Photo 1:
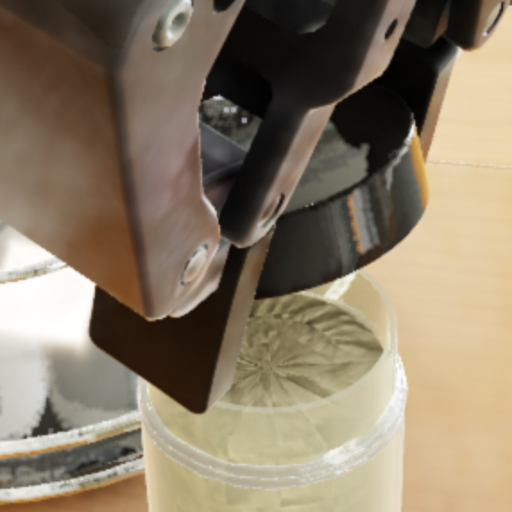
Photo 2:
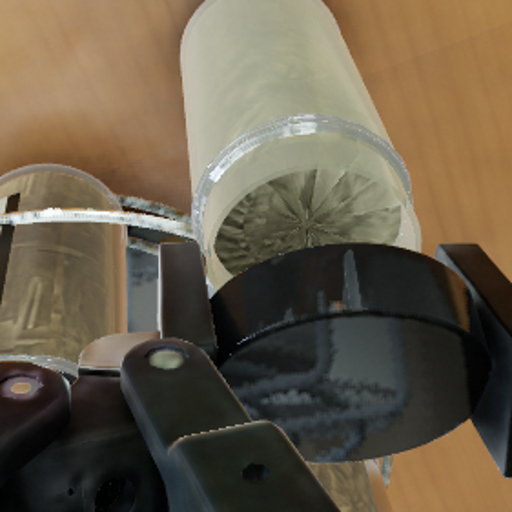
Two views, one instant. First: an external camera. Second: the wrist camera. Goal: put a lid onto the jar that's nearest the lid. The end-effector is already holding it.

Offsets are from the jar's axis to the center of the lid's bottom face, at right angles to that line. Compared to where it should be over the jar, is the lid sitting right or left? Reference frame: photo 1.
right
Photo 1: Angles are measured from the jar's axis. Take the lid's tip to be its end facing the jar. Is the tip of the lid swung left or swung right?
It's swung right.
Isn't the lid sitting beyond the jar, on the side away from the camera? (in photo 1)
No
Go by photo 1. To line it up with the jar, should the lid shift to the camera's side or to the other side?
the other side
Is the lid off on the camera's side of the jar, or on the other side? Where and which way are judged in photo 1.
the camera's side
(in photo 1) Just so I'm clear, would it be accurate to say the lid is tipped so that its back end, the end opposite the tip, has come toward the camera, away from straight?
No
